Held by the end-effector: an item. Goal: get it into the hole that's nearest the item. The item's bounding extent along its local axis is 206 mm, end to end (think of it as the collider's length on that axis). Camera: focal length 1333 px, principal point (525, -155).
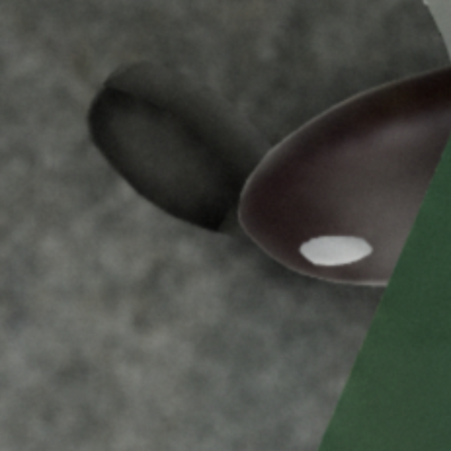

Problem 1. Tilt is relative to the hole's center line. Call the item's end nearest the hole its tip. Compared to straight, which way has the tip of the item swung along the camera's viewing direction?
Toward the camera

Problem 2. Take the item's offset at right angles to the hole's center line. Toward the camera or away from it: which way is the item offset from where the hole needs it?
Away

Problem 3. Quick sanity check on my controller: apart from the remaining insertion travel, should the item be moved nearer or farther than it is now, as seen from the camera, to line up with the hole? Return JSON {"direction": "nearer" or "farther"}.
{"direction": "nearer"}

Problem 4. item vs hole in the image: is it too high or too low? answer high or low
low

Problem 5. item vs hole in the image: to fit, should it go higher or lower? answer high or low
high
